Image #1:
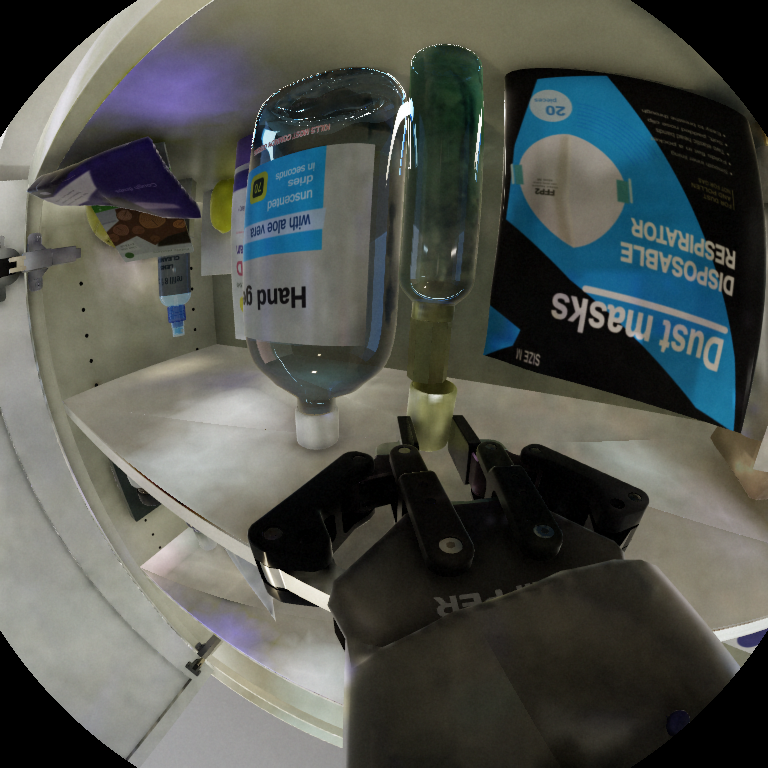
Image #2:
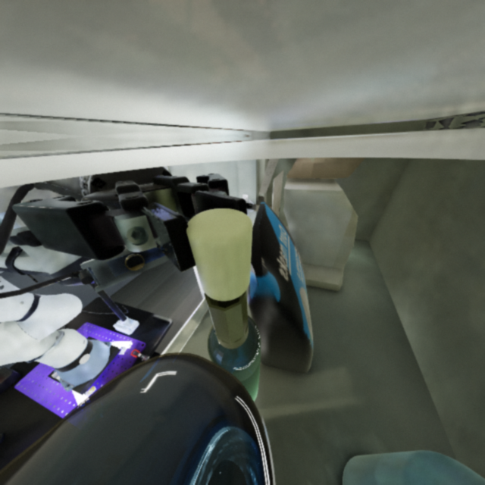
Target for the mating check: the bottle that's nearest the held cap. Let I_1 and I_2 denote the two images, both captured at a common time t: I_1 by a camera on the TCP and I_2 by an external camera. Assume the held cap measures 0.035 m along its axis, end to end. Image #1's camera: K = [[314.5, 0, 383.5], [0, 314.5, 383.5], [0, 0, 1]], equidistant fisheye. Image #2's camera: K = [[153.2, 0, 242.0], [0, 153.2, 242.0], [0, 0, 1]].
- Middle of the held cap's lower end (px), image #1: (433, 385)
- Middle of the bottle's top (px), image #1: (426, 377)
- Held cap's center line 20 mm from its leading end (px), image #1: (430, 418)
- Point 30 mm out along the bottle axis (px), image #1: (422, 428)
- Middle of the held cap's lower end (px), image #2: (226, 280)
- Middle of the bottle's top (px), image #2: (225, 291)
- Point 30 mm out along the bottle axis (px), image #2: (216, 241)
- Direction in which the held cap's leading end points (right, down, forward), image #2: [-0.01, 0.80, 0.60]
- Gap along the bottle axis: 3 mm
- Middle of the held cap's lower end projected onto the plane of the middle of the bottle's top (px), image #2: (226, 284)
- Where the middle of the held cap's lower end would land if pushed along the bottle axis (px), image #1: (434, 379)
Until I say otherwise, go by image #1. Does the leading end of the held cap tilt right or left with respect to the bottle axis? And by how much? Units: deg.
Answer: 1° right
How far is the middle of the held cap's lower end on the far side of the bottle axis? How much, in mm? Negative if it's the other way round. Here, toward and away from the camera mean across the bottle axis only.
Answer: -3
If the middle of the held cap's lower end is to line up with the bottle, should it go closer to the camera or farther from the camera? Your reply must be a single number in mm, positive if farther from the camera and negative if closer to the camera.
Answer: +3
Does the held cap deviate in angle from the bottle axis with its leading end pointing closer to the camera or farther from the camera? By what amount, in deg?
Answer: 5° closer
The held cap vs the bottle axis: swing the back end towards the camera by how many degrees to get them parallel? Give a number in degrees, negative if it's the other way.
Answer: +5
